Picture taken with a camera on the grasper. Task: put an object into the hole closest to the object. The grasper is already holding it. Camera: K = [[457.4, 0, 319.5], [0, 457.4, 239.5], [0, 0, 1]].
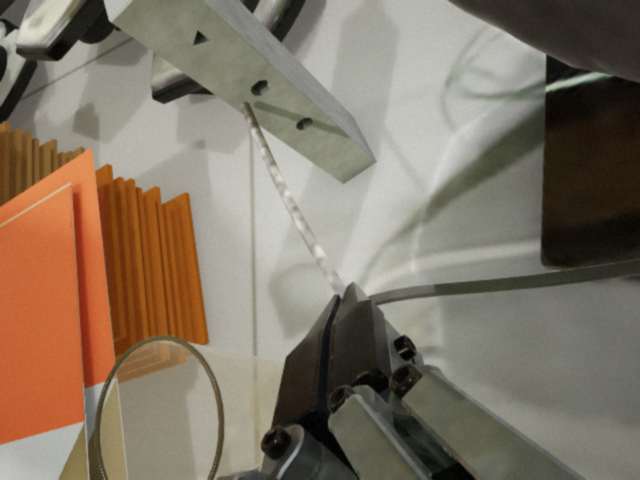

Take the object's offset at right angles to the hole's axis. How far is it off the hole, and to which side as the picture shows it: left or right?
8.3 mm to the left
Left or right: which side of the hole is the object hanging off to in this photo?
left
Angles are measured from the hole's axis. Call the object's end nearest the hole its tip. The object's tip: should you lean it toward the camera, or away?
toward
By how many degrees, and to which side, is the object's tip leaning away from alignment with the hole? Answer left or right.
5 degrees, left
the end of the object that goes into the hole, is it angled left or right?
left
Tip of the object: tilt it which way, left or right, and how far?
5° to the right
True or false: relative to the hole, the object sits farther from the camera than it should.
True
